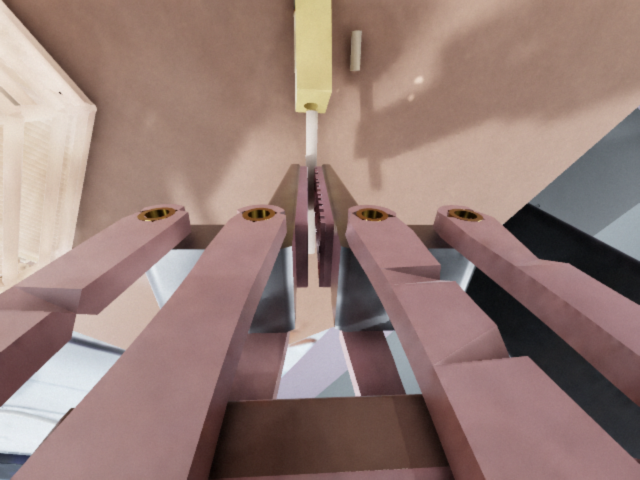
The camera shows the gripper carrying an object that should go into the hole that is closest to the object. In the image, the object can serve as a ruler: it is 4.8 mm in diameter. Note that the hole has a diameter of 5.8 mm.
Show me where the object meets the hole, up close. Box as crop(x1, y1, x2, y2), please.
crop(240, 80, 360, 200)
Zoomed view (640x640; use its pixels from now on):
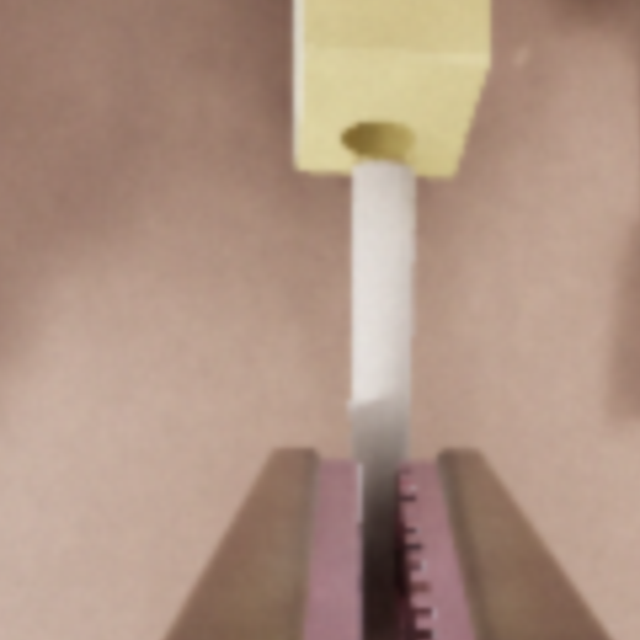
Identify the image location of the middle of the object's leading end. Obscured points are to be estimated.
[383, 169]
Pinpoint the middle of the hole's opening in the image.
[379, 139]
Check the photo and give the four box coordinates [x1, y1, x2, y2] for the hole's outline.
[341, 120, 417, 157]
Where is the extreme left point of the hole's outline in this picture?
[340, 139]
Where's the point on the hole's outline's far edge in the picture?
[379, 157]
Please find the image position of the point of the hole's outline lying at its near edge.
[378, 120]
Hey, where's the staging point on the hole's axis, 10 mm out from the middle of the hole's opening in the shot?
[380, 275]
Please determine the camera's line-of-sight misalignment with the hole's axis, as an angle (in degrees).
64.8
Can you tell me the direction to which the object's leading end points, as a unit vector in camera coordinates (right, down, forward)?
[0.02, -0.96, -0.29]
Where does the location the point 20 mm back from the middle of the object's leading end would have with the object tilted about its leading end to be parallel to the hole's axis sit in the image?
[387, 429]
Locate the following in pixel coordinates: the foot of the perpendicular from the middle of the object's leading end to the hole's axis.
[379, 151]
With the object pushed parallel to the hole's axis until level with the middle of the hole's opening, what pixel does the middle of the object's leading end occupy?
[383, 157]
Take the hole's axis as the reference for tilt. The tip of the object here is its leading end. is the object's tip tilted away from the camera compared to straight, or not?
no
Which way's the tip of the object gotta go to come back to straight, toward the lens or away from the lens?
Away
